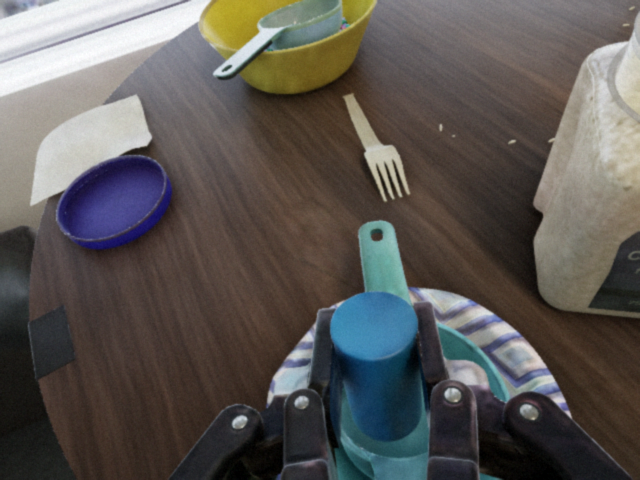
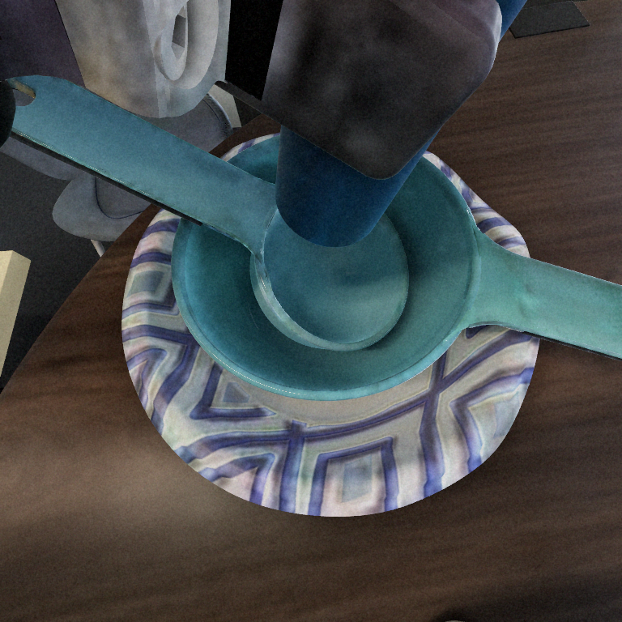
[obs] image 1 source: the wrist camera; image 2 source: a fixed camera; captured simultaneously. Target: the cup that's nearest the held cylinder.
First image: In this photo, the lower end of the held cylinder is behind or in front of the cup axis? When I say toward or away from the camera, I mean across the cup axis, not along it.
In front

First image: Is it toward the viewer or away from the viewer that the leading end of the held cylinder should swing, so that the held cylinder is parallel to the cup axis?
Away

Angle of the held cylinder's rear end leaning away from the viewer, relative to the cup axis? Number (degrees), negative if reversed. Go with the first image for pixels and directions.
12.3

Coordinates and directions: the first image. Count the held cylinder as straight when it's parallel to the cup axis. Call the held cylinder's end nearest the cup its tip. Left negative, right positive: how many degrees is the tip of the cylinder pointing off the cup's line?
2.2°

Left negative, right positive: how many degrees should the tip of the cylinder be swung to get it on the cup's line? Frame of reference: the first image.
-2.2°

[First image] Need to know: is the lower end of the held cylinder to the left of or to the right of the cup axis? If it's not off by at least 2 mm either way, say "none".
Left

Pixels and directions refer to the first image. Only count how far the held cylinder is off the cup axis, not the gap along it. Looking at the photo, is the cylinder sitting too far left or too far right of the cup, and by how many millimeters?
Too far left, 9.2 mm
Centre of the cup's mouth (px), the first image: (407, 407)
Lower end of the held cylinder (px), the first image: (386, 407)
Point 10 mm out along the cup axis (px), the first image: (407, 401)
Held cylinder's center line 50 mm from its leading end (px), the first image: (376, 338)
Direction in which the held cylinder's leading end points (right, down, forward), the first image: [0.17, 0.75, 0.64]
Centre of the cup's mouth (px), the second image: (323, 242)
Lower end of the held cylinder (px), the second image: (328, 200)
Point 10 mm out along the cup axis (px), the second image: (323, 222)
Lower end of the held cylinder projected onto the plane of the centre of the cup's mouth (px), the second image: (328, 216)
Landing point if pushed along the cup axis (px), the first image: (386, 412)

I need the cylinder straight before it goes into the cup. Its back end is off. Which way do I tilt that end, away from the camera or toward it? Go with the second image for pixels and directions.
Away from the camera.

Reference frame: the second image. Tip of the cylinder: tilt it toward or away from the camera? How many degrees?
Toward, 2.5°
